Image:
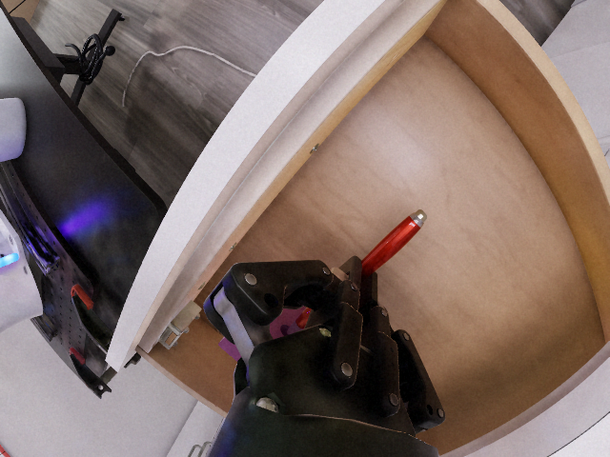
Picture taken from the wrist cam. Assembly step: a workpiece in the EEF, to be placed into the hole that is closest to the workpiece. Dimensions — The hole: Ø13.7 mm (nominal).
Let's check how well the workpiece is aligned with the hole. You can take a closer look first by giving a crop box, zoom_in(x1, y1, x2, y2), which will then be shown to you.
zoom_in(250, 300, 350, 400)
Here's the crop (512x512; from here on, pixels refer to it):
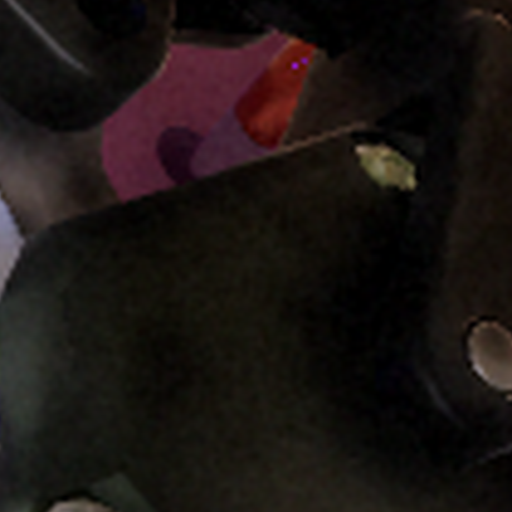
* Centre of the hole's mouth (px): [192, 162]
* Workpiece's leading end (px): [199, 170]
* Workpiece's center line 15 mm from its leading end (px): [260, 122]
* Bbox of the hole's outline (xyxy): [157, 125, 226, 199]
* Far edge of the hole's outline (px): [212, 146]
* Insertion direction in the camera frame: [-0.64, 0.68, 0.36]
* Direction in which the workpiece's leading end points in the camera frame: [-0.64, 0.68, 0.36]
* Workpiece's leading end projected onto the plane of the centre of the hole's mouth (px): [189, 178]
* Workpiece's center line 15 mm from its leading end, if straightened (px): [260, 122]
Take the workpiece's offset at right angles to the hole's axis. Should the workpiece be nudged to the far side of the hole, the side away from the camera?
Yes
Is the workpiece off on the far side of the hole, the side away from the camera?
No
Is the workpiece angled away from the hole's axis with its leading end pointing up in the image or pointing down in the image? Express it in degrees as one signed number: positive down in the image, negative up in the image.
0
